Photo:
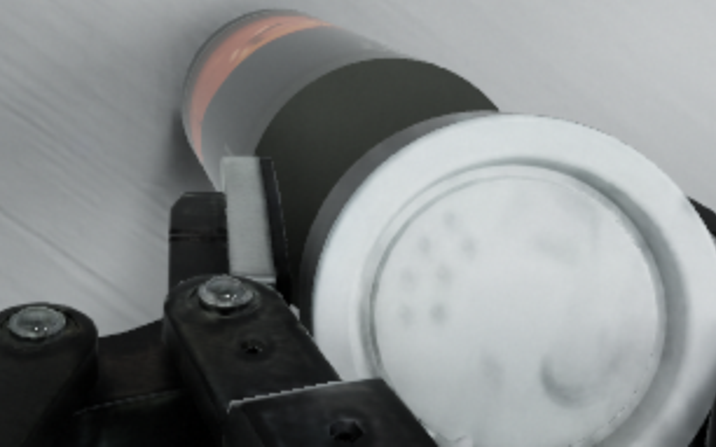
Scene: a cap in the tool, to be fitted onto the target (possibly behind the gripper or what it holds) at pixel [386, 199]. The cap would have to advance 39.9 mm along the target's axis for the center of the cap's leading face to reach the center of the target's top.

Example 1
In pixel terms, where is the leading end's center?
(485, 297)
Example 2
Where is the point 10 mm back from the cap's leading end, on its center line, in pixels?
(511, 317)
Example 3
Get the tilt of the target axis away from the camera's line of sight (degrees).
21°
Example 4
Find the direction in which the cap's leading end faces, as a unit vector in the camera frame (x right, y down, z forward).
[0.03, -0.01, 1.00]
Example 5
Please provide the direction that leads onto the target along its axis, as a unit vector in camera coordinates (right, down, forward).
[-0.06, -0.15, 0.99]
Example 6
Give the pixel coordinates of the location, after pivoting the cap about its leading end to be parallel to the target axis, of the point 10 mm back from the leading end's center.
(521, 330)
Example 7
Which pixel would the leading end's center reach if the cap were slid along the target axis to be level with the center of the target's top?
(385, 203)
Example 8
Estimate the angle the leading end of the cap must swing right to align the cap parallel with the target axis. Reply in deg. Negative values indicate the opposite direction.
-5
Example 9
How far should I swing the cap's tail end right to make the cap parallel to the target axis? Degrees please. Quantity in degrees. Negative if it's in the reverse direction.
5
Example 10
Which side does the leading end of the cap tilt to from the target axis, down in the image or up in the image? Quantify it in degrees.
down, 8°
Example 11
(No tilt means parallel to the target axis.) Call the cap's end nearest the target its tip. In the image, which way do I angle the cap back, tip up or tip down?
Tip up
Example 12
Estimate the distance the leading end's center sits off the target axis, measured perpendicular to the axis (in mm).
0.5 mm
